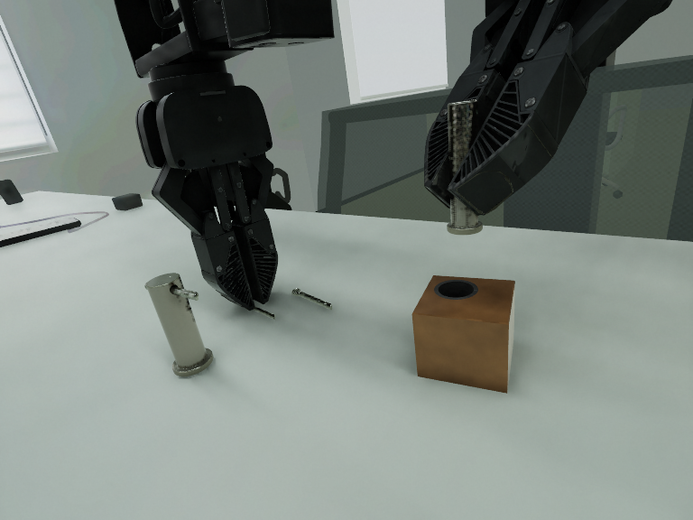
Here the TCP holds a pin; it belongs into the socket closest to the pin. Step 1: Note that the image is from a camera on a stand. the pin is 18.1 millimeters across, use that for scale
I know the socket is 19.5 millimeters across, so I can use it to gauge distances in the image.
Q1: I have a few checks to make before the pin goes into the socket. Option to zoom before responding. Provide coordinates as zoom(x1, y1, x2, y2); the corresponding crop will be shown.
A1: zoom(350, 50, 660, 360)
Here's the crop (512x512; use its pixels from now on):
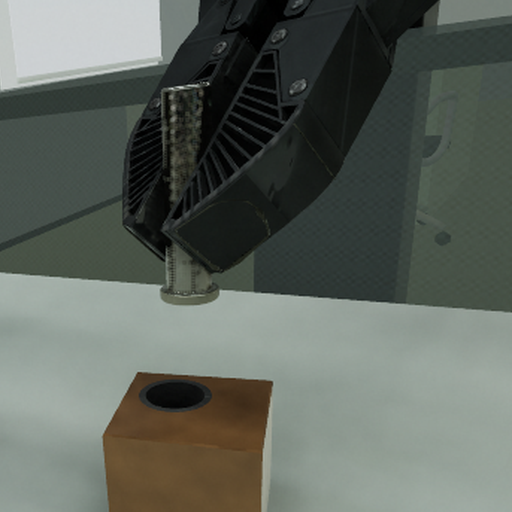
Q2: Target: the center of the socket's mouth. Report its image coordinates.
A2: [174, 394]
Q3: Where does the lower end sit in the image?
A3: [189, 298]
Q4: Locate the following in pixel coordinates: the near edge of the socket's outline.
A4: [174, 408]
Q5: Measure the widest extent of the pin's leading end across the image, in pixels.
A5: 59 px
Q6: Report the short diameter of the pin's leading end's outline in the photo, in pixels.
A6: 17 px
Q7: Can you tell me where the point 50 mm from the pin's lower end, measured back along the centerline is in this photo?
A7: [186, 135]
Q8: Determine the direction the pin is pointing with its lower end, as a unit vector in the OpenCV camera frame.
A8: [0.13, 0.93, 0.35]
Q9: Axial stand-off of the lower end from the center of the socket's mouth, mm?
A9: 35.1 mm
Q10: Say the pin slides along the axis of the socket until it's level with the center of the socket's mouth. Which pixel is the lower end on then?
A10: [192, 394]
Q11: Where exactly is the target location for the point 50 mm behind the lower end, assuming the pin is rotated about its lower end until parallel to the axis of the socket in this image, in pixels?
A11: [185, 135]
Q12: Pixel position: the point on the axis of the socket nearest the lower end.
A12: [171, 299]
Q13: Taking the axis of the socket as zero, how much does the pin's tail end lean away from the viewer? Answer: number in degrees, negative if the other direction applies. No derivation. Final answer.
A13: 2.1
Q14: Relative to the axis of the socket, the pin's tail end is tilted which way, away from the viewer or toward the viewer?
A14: Away
